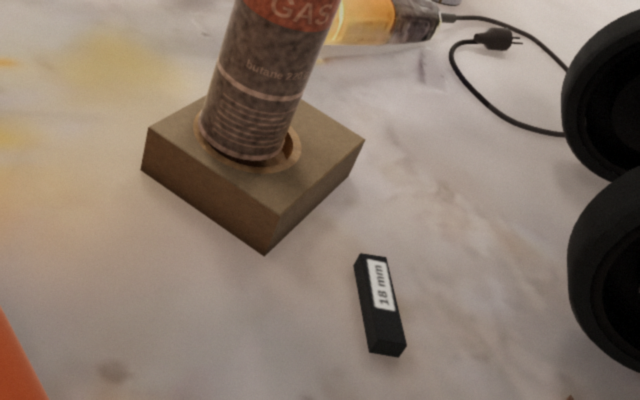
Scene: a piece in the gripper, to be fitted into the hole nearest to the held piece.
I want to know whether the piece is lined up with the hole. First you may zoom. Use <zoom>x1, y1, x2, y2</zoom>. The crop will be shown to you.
<zoom>90, 0, 340, 250</zoom>
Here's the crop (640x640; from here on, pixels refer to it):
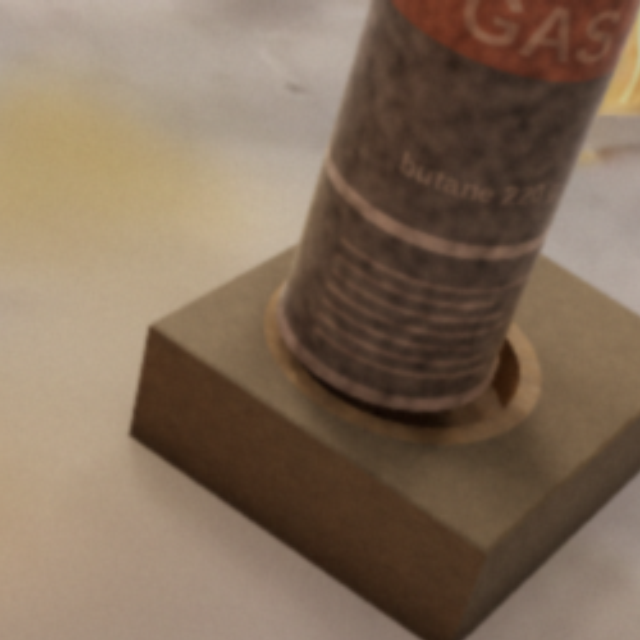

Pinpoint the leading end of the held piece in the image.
[387, 337]

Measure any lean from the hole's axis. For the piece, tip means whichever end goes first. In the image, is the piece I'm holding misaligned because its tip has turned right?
No

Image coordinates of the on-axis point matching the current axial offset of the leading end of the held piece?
[407, 340]

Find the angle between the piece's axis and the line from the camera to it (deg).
54°

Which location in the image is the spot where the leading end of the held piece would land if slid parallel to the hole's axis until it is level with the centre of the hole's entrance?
[385, 343]

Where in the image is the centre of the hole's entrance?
[405, 347]

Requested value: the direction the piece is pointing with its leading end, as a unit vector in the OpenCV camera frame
[-0.35, 0.70, 0.63]

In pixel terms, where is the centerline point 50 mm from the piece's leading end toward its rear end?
[436, 197]

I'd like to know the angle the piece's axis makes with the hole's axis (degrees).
2°
